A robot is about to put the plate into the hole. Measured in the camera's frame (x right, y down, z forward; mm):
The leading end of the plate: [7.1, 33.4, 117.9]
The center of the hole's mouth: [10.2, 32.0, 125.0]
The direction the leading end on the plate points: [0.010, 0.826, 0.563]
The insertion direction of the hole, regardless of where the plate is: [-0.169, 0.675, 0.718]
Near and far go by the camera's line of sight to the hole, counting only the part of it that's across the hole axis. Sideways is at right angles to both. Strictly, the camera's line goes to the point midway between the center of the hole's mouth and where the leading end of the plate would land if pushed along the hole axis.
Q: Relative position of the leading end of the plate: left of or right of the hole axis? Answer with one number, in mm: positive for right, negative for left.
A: -1

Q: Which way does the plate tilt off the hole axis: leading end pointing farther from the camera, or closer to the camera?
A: closer

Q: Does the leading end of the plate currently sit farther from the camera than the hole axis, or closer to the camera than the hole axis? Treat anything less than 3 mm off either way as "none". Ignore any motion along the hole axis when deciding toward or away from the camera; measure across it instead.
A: closer

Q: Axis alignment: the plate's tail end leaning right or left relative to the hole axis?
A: left
